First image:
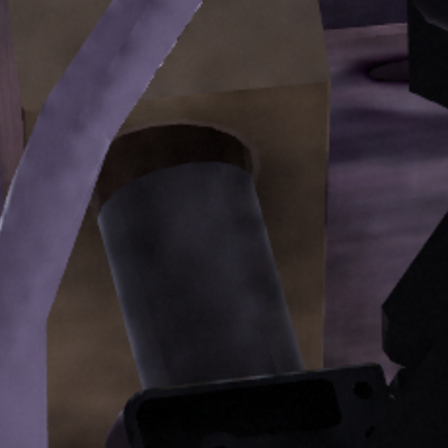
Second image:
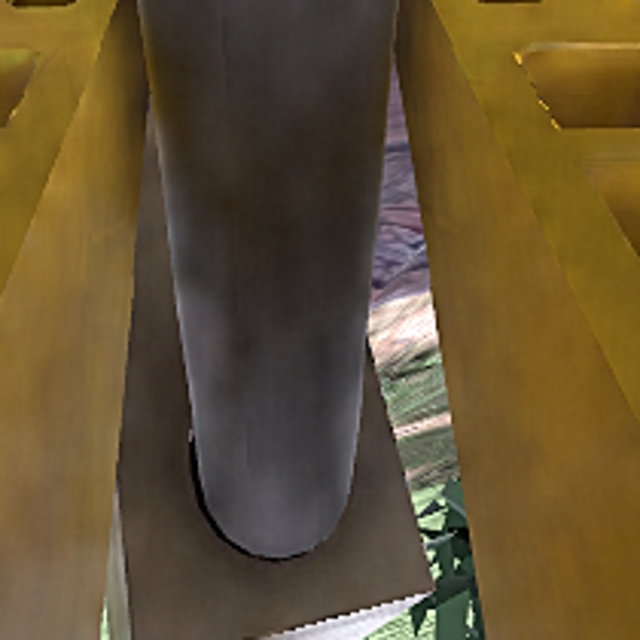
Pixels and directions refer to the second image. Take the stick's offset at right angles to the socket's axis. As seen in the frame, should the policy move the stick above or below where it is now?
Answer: Above
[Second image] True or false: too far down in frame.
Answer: True
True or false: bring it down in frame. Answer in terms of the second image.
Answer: False
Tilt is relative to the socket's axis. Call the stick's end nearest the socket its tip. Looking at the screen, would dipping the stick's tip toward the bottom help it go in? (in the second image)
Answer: No
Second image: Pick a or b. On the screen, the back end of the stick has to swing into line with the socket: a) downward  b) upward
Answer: a
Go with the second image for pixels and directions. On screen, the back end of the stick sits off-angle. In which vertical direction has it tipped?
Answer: Up
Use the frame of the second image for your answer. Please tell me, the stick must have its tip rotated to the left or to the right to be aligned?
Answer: To the left.
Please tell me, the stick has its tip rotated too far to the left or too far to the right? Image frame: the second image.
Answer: Too far to the right.
